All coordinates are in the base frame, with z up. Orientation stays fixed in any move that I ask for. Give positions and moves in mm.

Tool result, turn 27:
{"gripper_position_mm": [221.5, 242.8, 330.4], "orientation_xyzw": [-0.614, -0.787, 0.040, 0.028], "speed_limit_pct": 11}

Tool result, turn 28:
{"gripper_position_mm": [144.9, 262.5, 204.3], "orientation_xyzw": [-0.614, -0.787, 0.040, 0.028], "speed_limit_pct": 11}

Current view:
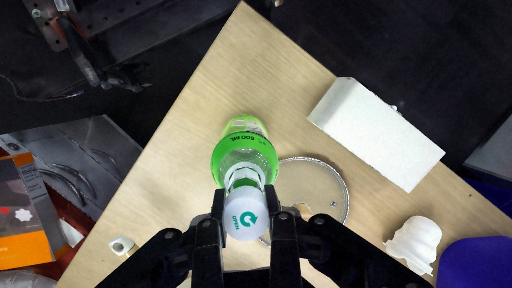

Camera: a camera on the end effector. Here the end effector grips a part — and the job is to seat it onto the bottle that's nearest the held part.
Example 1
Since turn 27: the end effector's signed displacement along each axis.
[-76.6, 19.7, -126.1]
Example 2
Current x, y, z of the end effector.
[144.9, 262.5, 204.3]
